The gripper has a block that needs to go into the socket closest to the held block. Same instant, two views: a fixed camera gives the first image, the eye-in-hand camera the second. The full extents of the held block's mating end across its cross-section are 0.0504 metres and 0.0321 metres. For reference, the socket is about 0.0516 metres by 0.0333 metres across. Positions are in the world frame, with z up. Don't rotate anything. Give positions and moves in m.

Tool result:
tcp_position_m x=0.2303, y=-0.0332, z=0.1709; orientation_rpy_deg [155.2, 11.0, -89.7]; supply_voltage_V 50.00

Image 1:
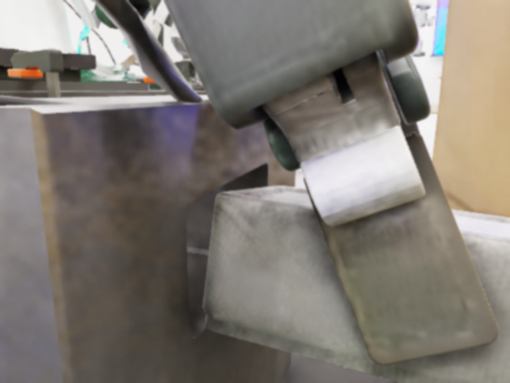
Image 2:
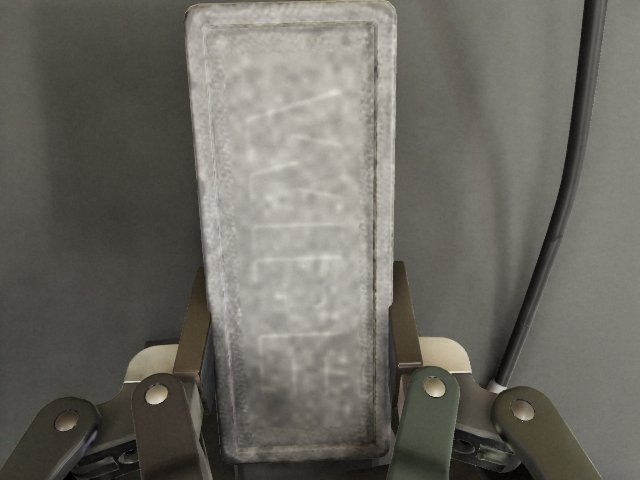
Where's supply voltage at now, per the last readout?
50.00 V
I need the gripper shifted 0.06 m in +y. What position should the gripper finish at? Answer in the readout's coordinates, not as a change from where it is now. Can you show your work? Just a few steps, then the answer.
Now at x=0.2303, y=-0.0332, z=0.1709
Move by x=0.0000, y=0.0600, z=0.0000
x: 0.2303 + 0.0000 = 0.2303
y: -0.0332 + 0.0600 = 0.0268
z: 0.1709 + 0.0000 = 0.1709
=> x=0.2303, y=0.0268, z=0.1709
